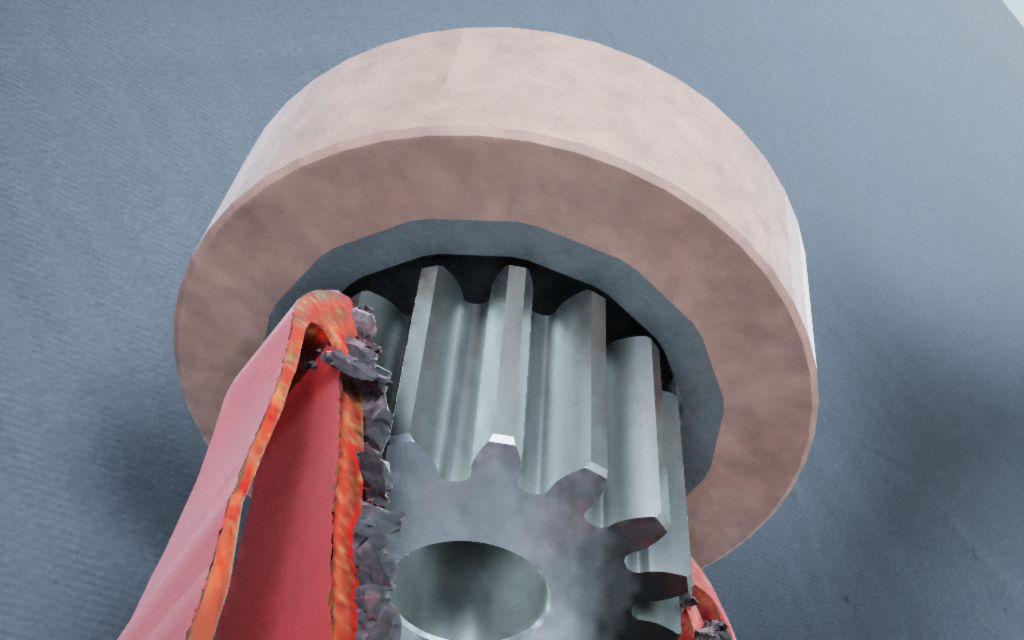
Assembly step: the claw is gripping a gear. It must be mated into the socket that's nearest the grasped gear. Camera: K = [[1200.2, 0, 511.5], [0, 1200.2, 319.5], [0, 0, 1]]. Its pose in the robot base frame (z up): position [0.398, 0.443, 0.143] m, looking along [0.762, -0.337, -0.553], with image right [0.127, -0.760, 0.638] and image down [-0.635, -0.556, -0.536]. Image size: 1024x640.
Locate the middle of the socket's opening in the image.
(487, 409)
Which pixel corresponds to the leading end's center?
(486, 414)
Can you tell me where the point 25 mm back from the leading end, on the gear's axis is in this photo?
(467, 595)
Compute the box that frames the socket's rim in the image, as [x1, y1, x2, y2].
[297, 254, 683, 536]
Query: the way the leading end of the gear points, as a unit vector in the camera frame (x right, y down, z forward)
[0.05, -0.62, 0.78]
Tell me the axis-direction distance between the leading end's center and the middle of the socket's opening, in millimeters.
4.2 mm
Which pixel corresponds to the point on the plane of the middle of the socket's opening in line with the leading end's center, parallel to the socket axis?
(491, 389)
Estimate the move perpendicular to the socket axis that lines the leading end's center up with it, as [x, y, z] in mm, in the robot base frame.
[0.0, -1.7, -2.9]
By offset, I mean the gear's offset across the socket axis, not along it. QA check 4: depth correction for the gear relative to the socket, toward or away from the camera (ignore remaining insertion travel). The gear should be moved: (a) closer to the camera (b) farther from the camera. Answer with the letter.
b
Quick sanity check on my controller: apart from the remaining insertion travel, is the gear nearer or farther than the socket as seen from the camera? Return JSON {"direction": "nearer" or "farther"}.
{"direction": "nearer"}
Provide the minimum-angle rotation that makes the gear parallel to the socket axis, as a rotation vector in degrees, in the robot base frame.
[0, -4, -3]
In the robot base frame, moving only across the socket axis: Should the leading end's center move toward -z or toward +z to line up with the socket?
-z
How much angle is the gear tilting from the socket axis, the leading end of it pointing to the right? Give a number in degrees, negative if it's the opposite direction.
-4
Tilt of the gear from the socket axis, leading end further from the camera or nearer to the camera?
Further
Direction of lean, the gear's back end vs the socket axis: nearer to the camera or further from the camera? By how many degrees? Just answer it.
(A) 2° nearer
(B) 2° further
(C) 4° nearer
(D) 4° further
A
